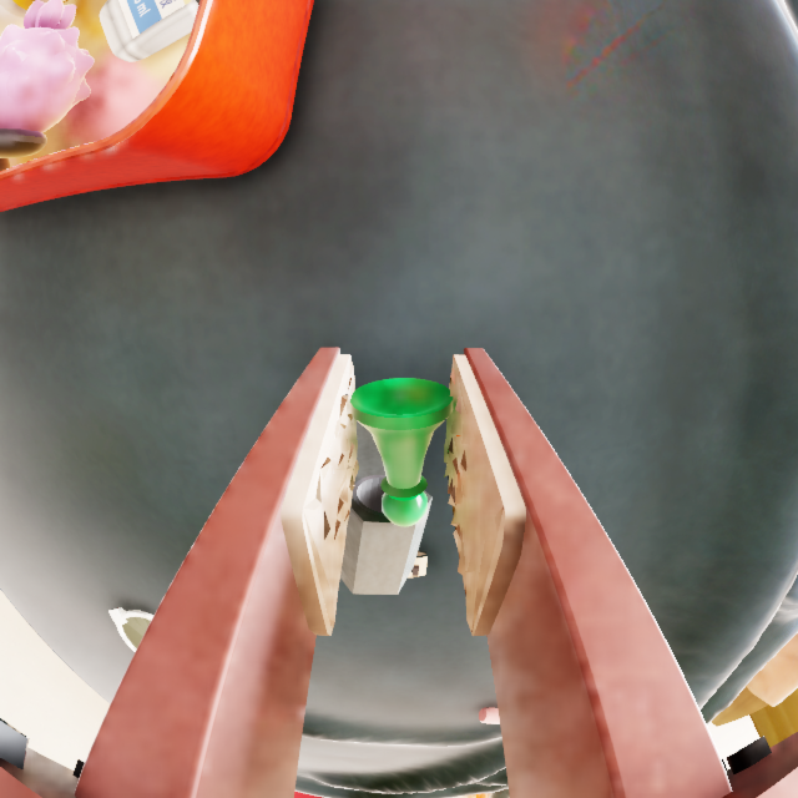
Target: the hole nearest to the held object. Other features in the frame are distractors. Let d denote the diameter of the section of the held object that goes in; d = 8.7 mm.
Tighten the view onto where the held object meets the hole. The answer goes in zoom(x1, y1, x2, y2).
zoom(290, 400, 540, 650)
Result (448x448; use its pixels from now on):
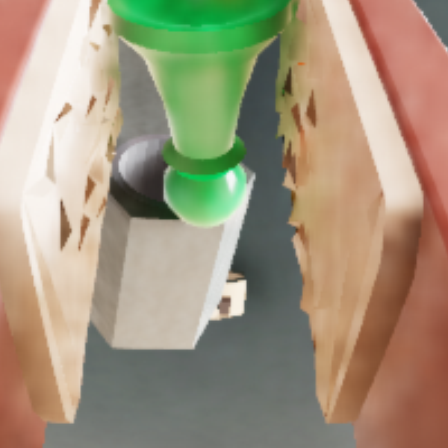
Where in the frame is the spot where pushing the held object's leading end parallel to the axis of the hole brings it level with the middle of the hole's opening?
(205, 215)
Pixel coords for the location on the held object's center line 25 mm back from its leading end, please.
(199, 4)
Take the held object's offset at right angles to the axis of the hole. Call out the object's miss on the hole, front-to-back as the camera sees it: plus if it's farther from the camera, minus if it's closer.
-7 mm
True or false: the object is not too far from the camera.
True
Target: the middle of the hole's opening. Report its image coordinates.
(170, 169)
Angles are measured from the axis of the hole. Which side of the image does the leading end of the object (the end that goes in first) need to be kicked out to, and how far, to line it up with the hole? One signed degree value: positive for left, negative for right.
11°
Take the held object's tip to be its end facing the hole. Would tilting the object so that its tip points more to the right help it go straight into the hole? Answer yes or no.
no
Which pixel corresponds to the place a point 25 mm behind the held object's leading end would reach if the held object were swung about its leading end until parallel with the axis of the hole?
(251, 9)
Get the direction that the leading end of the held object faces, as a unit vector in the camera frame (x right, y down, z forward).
[0.03, 0.92, 0.39]
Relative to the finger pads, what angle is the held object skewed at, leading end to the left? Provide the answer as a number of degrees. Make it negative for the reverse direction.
-2
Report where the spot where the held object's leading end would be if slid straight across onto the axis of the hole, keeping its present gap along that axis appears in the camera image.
(170, 169)
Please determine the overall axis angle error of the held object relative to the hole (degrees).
11°
